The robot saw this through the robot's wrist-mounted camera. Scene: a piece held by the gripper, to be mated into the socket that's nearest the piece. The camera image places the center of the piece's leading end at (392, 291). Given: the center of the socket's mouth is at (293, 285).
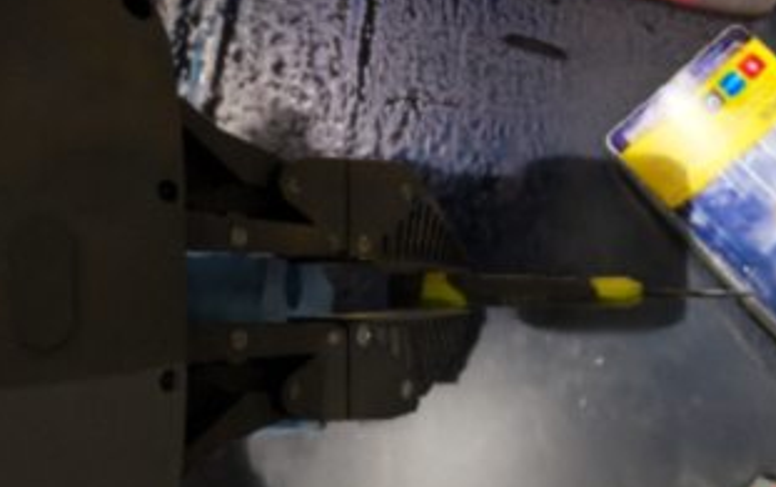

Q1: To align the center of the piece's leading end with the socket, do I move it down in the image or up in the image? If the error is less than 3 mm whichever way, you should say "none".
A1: none
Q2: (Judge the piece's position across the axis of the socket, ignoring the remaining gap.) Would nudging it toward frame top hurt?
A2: No
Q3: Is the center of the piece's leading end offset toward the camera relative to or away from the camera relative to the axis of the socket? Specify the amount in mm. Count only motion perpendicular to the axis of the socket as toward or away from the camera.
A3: Unclear from this view: probably between 4.0 mm toward and 7.0 mm away. I'd look again from closer, or from another side.
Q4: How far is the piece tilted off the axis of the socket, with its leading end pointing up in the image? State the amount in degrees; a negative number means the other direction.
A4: 0
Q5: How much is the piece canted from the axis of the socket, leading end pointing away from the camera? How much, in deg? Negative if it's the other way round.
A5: 7
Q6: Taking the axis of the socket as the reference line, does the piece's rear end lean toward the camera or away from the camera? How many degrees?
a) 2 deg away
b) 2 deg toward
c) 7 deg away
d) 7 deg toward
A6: d
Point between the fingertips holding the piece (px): (436, 291)
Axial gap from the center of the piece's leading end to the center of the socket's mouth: 32.2 mm
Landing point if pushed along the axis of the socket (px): (296, 290)
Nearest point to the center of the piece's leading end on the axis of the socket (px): (391, 286)
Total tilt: 7 deg
